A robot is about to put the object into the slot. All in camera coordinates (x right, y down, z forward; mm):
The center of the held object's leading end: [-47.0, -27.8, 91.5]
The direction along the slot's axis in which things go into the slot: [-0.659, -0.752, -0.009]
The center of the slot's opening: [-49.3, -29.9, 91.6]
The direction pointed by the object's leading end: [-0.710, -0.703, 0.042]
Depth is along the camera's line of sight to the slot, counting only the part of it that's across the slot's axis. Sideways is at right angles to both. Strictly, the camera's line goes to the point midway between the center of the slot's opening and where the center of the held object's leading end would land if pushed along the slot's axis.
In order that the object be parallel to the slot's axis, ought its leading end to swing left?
No
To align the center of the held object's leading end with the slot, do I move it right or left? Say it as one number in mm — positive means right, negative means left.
-0.3
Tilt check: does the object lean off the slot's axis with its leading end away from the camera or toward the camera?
Away
